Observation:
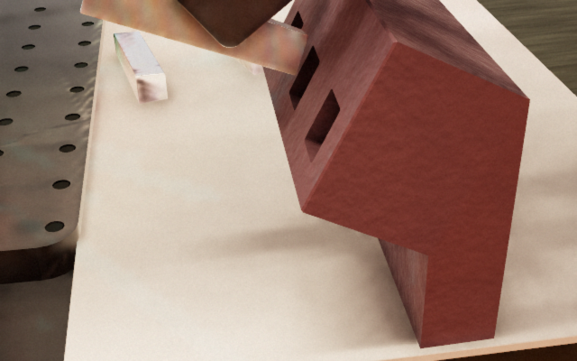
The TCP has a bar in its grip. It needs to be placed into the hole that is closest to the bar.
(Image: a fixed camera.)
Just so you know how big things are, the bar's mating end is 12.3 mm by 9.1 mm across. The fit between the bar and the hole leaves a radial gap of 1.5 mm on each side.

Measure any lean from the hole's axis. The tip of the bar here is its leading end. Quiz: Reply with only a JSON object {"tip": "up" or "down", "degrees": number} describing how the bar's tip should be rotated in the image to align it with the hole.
{"tip": "down", "degrees": 5}

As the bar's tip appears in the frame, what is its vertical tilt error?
Tip tilted up

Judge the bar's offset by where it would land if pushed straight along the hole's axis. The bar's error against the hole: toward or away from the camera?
Away

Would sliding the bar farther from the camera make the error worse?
Yes

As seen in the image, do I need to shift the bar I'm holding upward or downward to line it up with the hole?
downward
